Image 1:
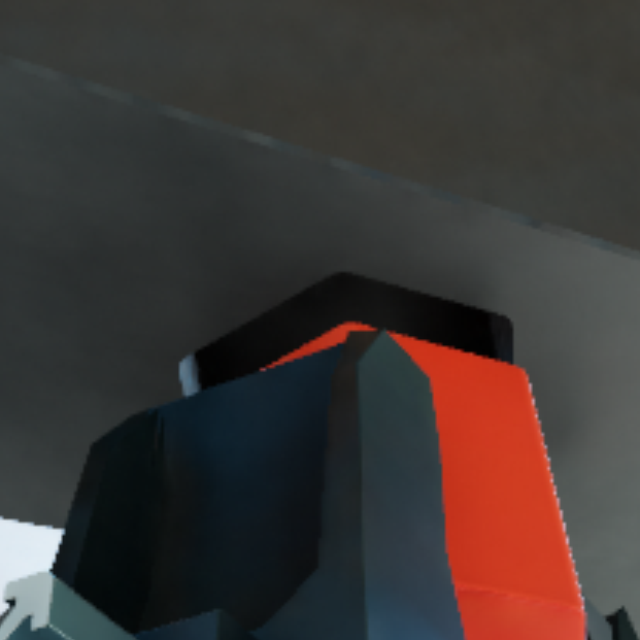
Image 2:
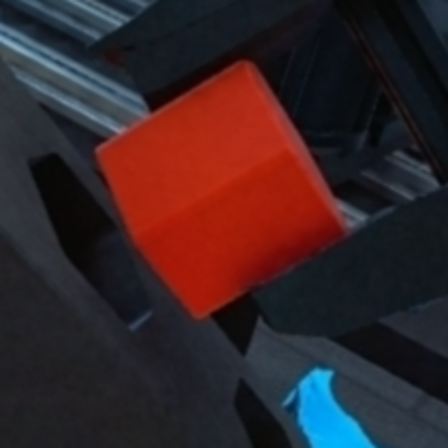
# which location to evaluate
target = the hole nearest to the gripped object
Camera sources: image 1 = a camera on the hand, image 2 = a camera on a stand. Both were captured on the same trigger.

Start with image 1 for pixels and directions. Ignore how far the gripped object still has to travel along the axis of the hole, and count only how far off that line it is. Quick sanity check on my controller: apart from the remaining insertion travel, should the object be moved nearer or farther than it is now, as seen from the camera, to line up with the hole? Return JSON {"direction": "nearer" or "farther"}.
{"direction": "farther"}
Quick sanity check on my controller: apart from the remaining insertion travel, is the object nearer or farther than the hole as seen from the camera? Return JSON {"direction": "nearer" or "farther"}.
{"direction": "nearer"}
